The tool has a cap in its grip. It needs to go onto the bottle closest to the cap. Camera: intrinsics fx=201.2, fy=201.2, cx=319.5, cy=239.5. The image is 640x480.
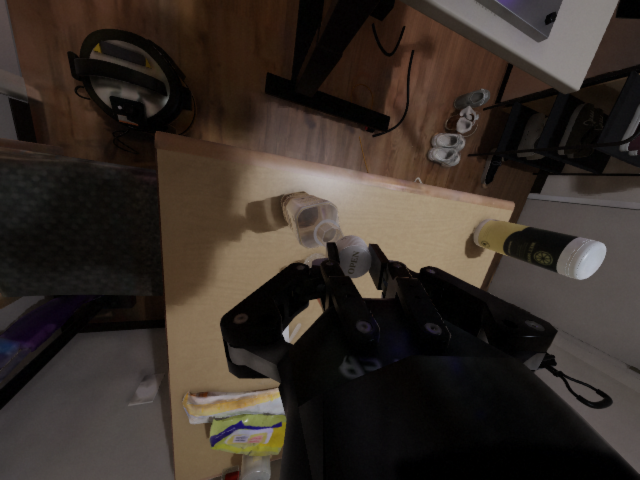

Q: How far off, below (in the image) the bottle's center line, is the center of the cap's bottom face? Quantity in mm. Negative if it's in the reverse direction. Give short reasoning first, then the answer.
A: Leading end at (349, 251), bottle at (333, 238)
Gap along the axis ≈ 41.3 mm
Pushed straight on, it lands at (333, 237)
Its miss has a component of 0.3 px up in the image
Scale that way ≈ 0.88 px/mm
Offset = 0.3 / 0.88 = 0.3 mm
Final answer: -0.3

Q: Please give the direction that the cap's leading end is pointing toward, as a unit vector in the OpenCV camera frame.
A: [0.00, -0.35, 0.94]

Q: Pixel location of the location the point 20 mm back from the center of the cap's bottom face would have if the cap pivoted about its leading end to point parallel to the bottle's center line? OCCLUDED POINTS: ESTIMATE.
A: (360, 260)
